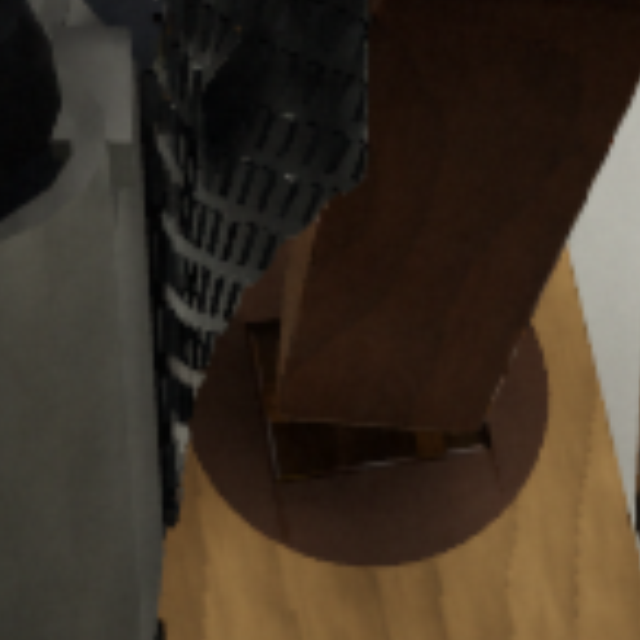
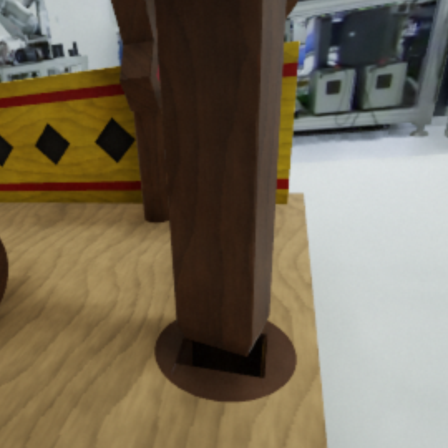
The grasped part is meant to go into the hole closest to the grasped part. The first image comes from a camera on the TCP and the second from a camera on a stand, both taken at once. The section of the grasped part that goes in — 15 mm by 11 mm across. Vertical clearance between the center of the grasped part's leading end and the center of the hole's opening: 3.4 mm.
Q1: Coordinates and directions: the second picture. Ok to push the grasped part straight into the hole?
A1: No. Swing the grasped part's tail end 2° toward the camera, pivoting on its bottom. Twist it 14° counterclockwise, as seen from its tail end. Then slide it straight in.
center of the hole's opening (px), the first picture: (368, 387)
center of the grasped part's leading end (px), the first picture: (376, 372)
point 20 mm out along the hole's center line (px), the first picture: (406, 292)
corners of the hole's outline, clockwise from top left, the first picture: (252, 327), (455, 301), (485, 446), (277, 477)
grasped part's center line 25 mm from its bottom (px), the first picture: (421, 235)
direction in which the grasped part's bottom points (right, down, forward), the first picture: [-0.22, 0.45, 0.87]
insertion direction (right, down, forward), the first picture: [-0.23, 0.42, 0.88]
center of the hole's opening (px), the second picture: (222, 348)
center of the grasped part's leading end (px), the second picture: (222, 335)
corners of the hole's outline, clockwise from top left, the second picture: (190, 325), (265, 335), (261, 375), (177, 361)
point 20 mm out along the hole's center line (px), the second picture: (221, 263)
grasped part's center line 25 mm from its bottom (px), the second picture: (221, 218)
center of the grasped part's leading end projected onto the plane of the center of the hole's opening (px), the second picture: (223, 348)
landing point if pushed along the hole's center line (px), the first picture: (370, 387)
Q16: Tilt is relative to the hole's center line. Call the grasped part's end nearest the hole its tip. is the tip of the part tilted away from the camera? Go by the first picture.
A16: no
